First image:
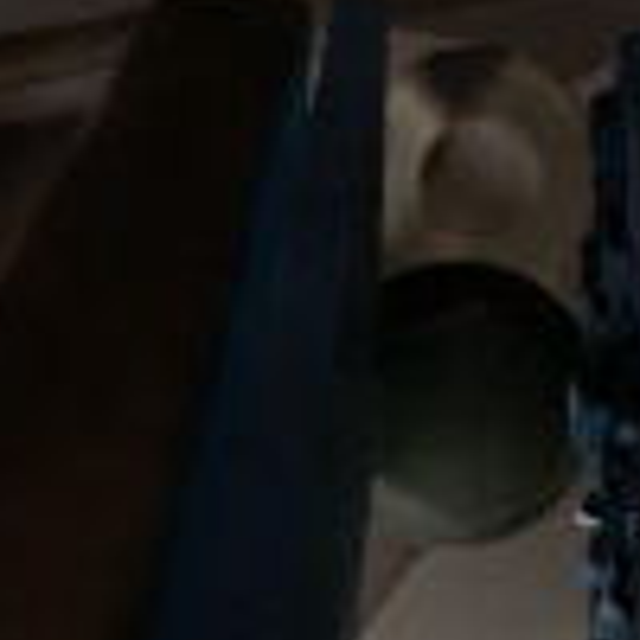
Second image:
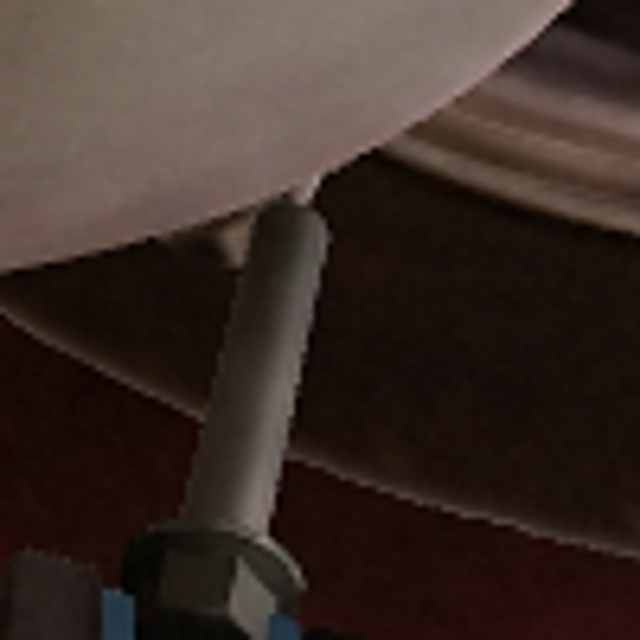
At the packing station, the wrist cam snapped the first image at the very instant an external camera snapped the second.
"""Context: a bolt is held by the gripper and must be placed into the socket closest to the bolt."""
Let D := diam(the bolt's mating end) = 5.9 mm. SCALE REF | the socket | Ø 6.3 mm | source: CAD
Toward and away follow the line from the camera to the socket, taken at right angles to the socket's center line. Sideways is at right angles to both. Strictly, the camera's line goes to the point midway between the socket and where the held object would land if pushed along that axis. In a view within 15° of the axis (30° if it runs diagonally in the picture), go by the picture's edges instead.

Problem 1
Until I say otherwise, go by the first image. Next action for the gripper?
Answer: Tilt the bolt's rear end 6° to the right, pivoting on its leading end. Shift the bolt 7 mm to the right and 6 mm toward the top of the picture. Then guide it straight in.
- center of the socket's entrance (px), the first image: (478, 175)
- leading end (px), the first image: (387, 300)
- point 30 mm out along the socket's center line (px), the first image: (627, 233)
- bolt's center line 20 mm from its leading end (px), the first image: (423, 353)
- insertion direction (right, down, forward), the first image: [-0.26, -0.11, 0.96]
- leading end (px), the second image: (291, 224)
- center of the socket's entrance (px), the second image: (210, 199)
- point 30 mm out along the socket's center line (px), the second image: (90, 460)
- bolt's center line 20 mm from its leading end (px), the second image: (248, 416)
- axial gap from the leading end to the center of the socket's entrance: 6 mm
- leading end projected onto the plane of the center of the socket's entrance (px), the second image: (309, 179)
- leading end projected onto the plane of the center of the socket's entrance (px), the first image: (367, 286)
